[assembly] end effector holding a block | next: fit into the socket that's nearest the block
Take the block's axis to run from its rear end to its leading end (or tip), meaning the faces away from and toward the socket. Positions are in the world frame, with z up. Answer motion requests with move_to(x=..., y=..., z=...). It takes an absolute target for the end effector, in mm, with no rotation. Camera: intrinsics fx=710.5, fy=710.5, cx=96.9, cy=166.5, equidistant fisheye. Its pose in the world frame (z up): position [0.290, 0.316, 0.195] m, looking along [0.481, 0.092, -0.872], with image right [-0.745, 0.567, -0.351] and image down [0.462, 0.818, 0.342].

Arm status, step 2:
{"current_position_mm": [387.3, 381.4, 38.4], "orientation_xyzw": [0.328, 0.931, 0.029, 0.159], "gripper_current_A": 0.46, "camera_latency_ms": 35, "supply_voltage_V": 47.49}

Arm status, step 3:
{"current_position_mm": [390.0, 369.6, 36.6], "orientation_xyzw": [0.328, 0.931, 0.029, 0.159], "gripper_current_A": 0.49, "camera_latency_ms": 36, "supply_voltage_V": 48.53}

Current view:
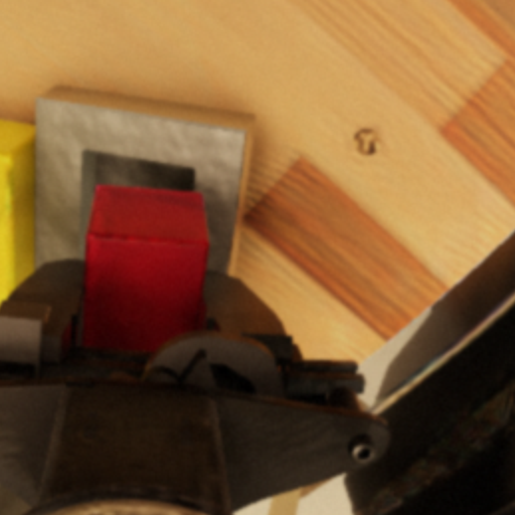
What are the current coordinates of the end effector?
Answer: [390.0, 369.6, 36.6]
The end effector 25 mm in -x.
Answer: move_to(x=365.0, y=369.6, z=36.6)
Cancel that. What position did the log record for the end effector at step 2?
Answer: [387.3, 381.4, 38.4]
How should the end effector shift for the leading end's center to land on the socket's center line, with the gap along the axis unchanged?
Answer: move_to(x=393.9, y=364.4, z=36.6)
